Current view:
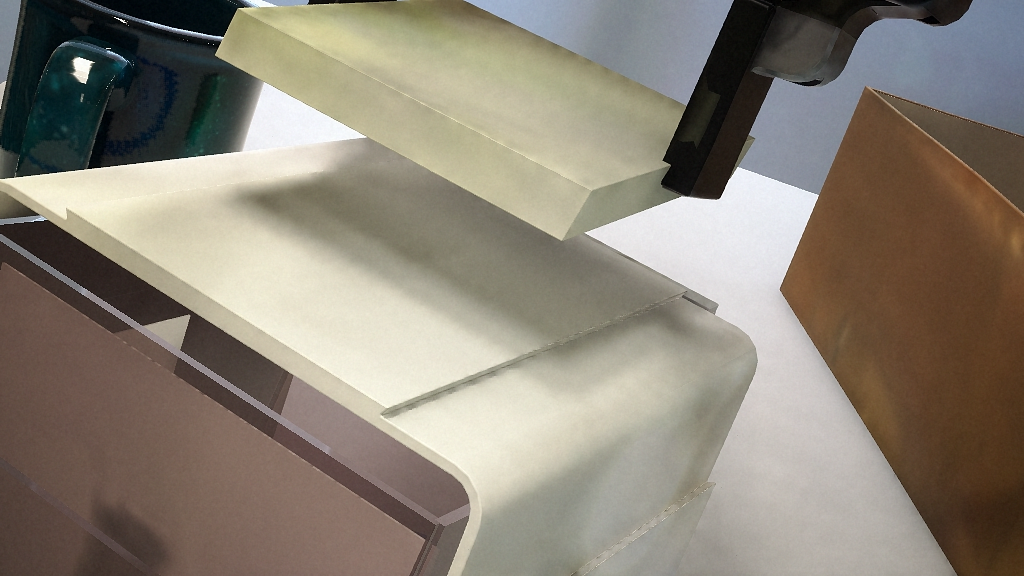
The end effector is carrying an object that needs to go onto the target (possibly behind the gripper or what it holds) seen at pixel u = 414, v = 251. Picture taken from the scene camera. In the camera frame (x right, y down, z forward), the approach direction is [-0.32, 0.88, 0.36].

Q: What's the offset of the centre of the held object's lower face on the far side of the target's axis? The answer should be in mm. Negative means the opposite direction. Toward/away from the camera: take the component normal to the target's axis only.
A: +11.8
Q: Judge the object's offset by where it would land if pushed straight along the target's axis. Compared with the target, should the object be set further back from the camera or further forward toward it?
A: Further forward
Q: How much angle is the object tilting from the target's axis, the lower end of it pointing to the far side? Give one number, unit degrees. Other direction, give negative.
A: +1
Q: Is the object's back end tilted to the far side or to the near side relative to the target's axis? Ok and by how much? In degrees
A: 1° to the near side
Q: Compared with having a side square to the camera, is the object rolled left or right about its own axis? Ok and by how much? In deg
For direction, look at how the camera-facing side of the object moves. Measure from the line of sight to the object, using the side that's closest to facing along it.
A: 26° left
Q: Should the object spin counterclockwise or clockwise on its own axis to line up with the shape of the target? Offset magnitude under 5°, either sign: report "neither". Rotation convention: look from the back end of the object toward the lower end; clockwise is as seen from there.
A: neither
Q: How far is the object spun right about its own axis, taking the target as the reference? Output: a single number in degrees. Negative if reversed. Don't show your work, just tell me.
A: +2
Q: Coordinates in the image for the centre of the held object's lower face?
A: [490, 121]
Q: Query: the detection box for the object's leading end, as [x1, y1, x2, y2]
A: [205, 35, 736, 242]
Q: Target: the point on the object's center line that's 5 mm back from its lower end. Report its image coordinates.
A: [497, 97]
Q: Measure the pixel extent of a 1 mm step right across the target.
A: 5.2
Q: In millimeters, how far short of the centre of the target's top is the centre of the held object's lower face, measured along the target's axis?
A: 26.5 mm
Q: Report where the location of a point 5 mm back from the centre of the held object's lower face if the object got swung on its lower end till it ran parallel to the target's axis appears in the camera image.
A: [498, 97]
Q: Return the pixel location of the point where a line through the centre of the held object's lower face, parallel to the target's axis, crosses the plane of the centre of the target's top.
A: [448, 241]
